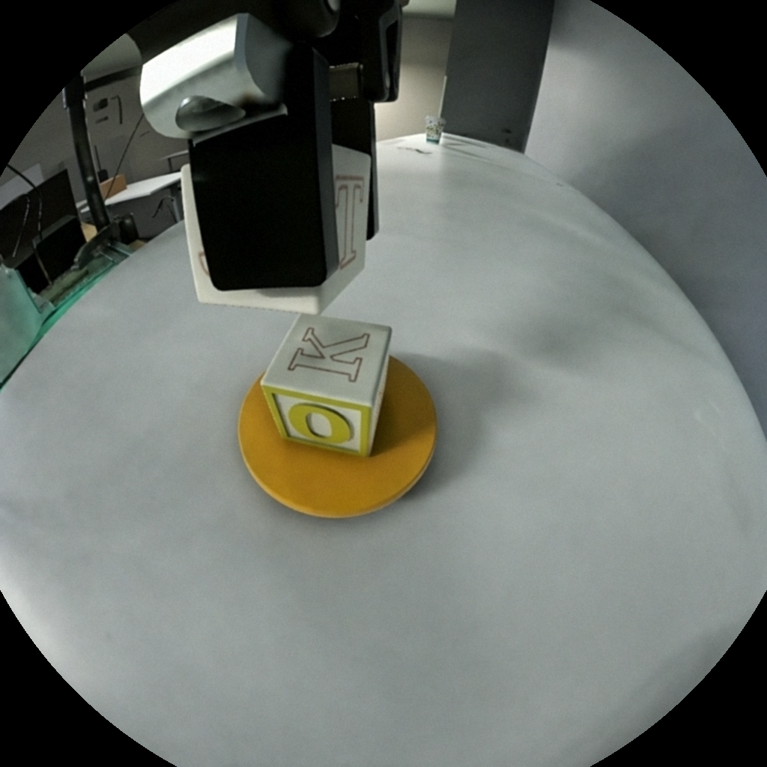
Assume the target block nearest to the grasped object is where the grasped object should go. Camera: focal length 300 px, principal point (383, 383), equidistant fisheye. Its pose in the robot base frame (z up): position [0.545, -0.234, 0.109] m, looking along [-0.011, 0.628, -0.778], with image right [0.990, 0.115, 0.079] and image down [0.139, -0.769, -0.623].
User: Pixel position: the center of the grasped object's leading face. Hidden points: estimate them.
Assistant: (286, 283)
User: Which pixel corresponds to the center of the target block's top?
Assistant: (330, 350)
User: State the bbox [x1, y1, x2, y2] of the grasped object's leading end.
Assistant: [197, 263, 365, 318]
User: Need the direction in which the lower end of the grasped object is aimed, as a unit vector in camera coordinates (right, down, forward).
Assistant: [-0.07, 0.78, 0.62]
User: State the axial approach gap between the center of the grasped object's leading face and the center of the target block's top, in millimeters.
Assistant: 21 mm
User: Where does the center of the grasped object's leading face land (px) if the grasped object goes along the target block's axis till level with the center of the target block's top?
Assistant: (296, 345)
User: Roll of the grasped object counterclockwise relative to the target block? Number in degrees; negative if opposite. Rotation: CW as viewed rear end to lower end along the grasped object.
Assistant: -3
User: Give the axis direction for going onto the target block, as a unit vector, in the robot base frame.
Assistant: [0.00, 0.00, -1.00]
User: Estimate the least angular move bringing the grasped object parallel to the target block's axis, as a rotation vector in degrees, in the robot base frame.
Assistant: [12, 2, 0]
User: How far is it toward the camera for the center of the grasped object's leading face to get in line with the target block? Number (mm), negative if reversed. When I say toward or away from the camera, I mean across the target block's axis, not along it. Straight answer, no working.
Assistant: 4
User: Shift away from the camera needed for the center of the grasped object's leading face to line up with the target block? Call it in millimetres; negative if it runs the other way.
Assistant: -4
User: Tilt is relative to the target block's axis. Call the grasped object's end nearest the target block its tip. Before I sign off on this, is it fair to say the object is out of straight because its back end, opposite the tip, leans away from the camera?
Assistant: Yes
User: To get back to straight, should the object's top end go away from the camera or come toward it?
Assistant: Toward
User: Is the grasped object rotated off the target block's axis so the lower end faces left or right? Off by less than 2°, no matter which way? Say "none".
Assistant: Left
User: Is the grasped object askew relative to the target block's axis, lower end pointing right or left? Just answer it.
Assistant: Left
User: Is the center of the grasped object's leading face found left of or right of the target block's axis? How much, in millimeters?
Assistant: Left, 9 mm
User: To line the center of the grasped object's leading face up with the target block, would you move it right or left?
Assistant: Right
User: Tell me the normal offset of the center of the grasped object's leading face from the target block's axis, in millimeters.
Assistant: 10 mm
